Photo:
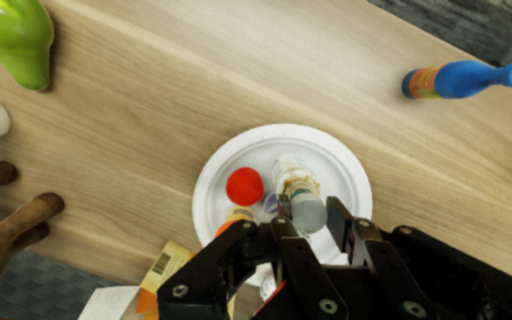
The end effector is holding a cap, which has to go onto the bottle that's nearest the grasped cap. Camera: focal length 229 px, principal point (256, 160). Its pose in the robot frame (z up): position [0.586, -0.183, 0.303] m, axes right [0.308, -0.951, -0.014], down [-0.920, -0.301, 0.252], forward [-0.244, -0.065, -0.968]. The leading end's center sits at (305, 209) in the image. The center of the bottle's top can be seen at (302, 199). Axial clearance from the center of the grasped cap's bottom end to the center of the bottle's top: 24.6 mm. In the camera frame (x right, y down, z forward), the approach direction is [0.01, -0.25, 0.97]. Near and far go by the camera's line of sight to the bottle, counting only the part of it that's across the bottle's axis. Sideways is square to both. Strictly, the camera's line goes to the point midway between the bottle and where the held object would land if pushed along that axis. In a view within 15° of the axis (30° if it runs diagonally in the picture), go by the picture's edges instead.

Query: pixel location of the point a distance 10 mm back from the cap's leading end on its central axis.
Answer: (308, 216)

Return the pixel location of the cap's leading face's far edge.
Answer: (312, 225)

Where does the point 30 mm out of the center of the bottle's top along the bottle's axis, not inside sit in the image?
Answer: (309, 217)

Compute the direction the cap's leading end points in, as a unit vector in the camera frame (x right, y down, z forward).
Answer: [0.02, -0.24, 0.97]

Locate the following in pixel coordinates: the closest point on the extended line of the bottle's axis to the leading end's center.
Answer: (308, 213)

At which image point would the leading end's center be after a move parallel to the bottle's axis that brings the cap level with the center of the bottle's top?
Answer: (299, 196)

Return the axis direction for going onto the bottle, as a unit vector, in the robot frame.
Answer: [0.00, 0.00, -1.00]

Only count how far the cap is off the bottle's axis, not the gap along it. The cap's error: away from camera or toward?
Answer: Toward the camera.

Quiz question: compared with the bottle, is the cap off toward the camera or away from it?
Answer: Toward it

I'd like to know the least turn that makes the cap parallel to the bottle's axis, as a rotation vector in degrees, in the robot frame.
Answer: [1, 0, 0]

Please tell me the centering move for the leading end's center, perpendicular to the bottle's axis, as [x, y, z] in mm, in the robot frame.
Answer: [-2.4, -2.9, 0.0]

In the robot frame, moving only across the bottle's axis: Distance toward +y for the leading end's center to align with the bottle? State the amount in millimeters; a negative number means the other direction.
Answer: -2.9
